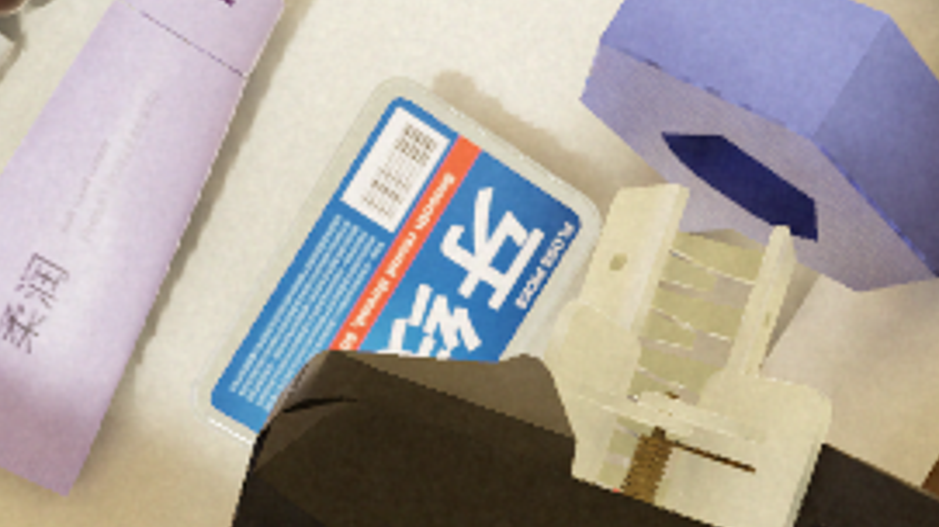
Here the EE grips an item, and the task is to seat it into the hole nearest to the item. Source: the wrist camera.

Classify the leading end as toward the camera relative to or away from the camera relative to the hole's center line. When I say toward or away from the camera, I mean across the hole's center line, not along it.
toward
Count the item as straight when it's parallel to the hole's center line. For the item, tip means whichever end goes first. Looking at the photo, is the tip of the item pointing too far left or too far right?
It's pointing too far left.
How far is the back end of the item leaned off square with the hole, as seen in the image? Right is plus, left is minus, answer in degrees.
13°
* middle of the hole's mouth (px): (746, 184)
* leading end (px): (714, 219)
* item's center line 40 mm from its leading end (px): (635, 444)
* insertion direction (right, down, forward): [0.53, -0.85, -0.01]
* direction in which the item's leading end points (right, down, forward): [0.33, -0.94, 0.00]
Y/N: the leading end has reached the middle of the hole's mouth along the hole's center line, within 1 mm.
no
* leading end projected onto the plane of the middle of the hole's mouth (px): (750, 161)
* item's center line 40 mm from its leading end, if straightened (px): (586, 421)
